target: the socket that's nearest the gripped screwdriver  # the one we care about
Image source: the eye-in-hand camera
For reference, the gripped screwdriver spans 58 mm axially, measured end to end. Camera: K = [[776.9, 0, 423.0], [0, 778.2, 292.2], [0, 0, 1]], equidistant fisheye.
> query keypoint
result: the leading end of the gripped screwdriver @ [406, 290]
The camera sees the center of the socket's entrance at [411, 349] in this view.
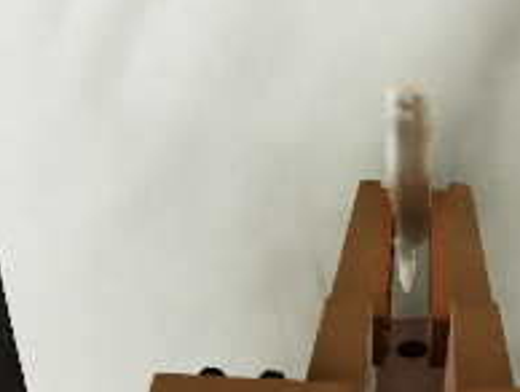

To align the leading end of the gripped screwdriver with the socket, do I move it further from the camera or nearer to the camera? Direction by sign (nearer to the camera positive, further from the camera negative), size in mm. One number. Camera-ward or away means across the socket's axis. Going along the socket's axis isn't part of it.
9
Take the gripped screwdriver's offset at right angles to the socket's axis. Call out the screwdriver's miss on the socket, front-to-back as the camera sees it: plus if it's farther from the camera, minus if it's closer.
+9 mm
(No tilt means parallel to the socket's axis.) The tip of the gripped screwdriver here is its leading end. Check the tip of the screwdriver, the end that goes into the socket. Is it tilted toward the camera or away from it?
Away from it
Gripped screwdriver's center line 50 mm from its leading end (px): [409, 121]
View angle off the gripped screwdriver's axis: 34 degrees
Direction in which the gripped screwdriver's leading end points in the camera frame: [-0.02, 0.56, 0.83]
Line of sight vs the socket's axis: 36 degrees
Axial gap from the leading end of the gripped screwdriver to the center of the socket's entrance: 9 mm
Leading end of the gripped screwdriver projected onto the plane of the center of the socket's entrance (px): [411, 316]
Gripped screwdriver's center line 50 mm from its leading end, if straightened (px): [373, 103]
